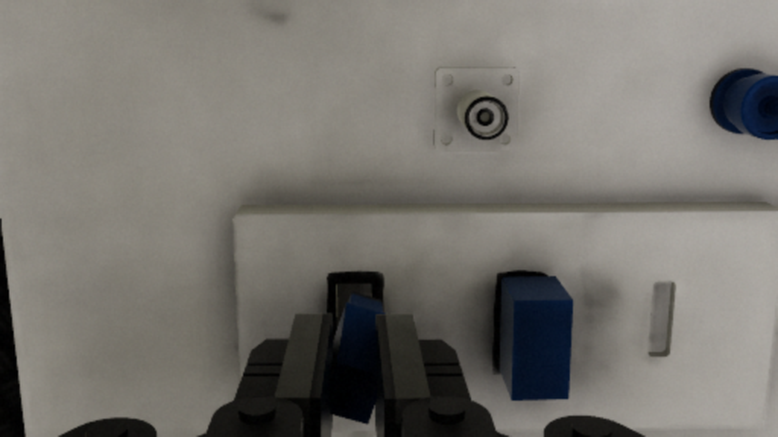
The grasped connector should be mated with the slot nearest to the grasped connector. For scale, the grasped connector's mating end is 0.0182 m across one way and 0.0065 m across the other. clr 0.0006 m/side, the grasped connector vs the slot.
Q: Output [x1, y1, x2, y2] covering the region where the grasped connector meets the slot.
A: [260, 240, 440, 420]
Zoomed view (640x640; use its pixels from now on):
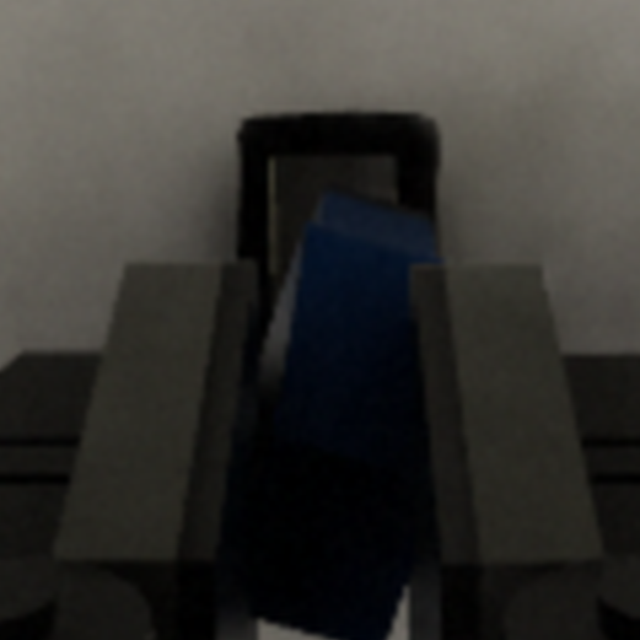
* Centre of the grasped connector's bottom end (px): [330, 338]
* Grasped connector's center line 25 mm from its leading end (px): [328, 539]
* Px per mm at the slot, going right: 16.7
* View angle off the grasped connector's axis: 23°
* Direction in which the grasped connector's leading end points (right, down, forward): [-0.04, -0.27, 0.96]
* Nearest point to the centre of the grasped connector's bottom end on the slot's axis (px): [333, 346]
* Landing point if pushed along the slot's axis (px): [331, 300]
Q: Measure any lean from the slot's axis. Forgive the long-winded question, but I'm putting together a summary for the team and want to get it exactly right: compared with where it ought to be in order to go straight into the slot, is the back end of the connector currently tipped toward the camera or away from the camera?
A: Away
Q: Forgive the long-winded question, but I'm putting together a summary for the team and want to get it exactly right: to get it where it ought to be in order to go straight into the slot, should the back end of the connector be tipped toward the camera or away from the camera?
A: Toward
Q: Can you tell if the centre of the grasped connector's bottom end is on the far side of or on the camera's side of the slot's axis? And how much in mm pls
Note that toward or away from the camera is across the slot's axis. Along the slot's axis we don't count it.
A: Camera's side, 0.5 mm
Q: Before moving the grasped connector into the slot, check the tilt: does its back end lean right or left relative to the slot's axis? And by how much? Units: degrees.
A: 0°
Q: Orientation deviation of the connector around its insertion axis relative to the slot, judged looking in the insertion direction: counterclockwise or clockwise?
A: clockwise
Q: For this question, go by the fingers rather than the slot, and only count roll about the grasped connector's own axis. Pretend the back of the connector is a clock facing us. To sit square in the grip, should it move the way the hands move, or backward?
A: It should move backward, 18°.
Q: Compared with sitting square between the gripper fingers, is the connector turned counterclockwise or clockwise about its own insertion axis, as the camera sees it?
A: Clockwise
